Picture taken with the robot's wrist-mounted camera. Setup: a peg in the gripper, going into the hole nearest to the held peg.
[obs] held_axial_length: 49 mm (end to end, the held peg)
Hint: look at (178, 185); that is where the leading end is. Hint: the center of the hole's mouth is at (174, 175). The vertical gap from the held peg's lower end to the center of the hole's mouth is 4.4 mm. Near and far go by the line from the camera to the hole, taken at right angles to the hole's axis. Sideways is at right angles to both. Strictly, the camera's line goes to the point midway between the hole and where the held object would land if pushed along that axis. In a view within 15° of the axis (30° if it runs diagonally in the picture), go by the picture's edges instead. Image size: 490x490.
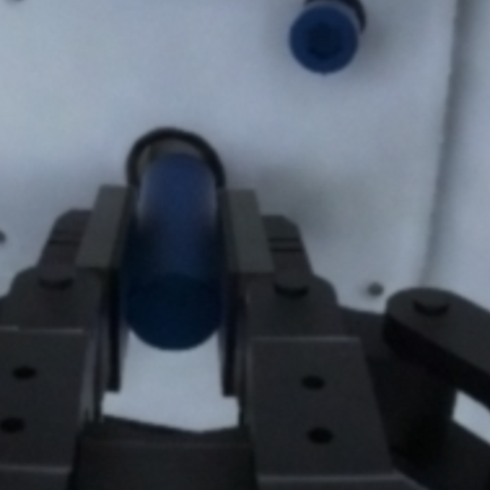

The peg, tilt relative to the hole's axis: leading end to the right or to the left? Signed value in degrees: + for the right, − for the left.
-12

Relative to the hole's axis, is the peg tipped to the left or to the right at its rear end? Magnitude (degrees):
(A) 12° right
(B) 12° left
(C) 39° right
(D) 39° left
A

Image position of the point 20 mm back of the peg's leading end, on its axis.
(176, 229)

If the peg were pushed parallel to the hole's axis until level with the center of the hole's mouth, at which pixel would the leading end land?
(183, 176)

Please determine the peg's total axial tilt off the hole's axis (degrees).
14
